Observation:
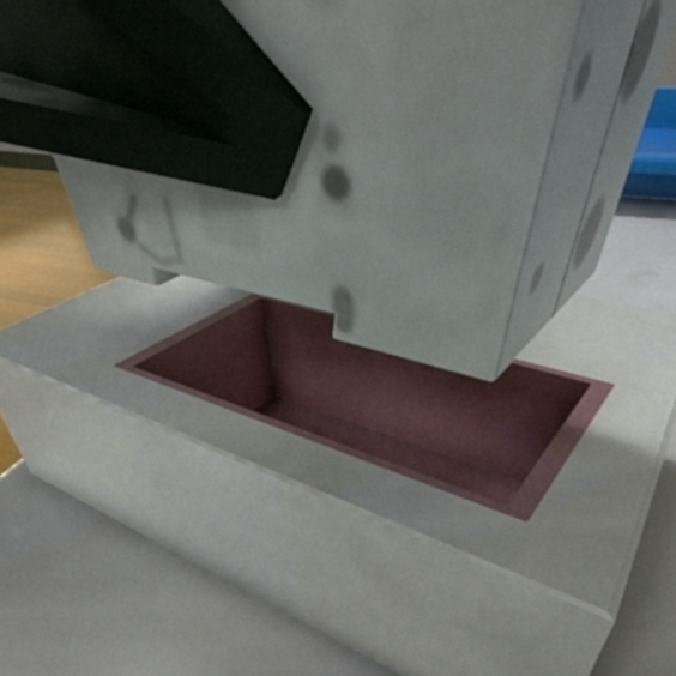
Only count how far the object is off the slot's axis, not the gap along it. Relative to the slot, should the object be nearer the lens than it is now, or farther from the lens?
Farther
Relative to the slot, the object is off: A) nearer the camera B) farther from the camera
A
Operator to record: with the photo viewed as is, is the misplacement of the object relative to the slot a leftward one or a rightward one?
Leftward
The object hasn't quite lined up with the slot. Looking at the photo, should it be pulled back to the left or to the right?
It should be pulled back to the right.
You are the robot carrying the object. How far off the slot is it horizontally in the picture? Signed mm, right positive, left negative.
-3 mm
